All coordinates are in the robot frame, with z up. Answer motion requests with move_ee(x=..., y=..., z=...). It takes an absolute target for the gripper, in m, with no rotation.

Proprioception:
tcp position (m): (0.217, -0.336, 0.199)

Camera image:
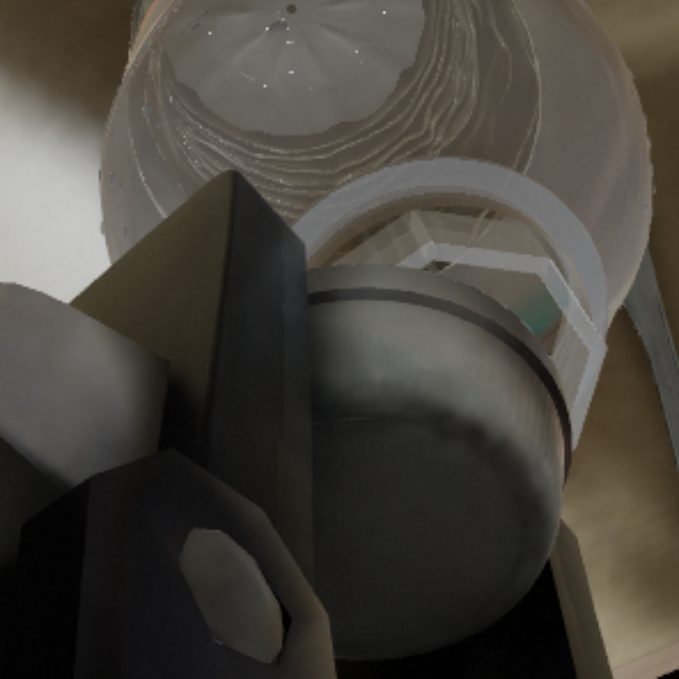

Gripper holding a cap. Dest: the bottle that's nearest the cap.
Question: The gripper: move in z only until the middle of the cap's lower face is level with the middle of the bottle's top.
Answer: move_ee(x=0.217, y=-0.336, z=0.194)
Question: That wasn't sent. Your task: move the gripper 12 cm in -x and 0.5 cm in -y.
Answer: move_ee(x=0.097, y=-0.341, z=0.199)
